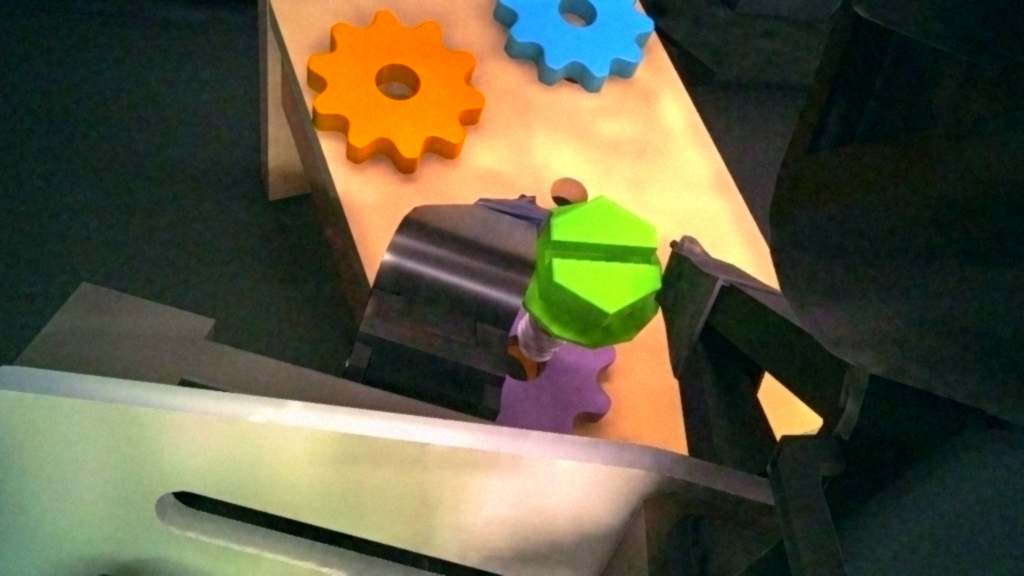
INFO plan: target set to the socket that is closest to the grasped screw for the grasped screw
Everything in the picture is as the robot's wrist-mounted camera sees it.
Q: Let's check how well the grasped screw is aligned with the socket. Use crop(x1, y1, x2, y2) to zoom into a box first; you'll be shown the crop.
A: crop(470, 250, 640, 420)
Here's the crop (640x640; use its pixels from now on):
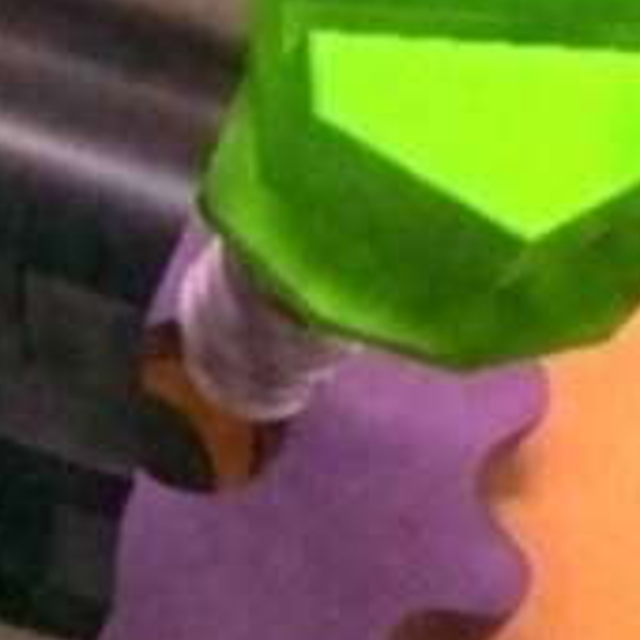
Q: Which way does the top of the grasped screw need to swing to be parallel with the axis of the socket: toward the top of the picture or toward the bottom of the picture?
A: Up
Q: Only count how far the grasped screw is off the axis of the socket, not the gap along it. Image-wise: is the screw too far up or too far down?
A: Too far up
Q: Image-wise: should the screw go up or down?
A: Down
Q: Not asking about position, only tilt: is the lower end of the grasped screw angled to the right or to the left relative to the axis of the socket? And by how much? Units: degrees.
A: Left, 1°
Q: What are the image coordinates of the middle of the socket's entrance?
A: (197, 403)
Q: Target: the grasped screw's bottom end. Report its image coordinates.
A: (252, 348)
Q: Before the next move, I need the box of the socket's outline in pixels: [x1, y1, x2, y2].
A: [107, 317, 285, 491]
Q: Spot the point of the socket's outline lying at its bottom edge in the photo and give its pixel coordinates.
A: (197, 492)
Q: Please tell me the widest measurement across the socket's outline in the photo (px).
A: 187 px
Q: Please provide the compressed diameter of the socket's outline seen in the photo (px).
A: 169 px
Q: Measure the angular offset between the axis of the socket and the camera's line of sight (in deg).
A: 25°
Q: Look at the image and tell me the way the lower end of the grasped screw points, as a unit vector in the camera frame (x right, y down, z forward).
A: [-0.23, 0.36, 0.90]
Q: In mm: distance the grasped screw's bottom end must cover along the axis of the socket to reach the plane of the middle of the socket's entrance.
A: 2.5 mm
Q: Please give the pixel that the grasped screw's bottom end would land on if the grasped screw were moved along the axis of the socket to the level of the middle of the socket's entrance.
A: (244, 361)
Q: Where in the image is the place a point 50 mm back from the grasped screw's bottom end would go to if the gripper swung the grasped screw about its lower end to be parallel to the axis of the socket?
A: (457, 33)
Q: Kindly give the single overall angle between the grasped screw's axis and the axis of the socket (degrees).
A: 4°
